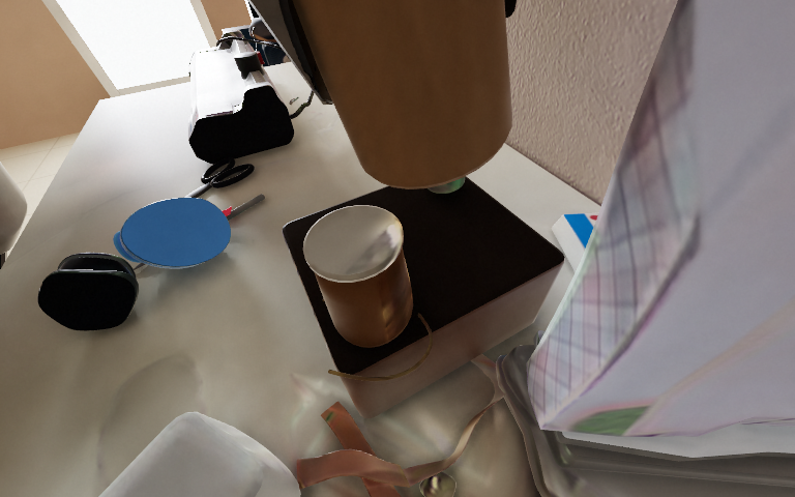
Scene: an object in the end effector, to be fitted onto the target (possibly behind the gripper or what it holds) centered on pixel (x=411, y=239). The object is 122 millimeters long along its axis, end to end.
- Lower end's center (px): (432, 139)
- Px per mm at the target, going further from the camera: 1.0
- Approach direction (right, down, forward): [0.06, 0.68, 0.73]
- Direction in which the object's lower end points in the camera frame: [0.30, 0.59, 0.75]
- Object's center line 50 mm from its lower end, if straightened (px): (435, 4)
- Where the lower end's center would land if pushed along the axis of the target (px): (429, 253)
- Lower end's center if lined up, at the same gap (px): (407, 127)

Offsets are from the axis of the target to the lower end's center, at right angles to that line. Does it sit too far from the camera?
No.

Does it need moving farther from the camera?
Yes.

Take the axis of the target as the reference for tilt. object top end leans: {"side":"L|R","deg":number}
{"side":"L","deg":13}

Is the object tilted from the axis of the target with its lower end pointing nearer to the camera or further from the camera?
Further

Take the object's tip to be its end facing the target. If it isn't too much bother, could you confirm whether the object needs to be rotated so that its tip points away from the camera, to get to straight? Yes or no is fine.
No

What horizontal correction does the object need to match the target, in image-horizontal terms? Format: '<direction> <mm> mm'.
left 12.0 mm

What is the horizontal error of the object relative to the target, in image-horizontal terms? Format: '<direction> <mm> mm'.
right 12.0 mm
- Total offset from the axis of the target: 17.7 mm
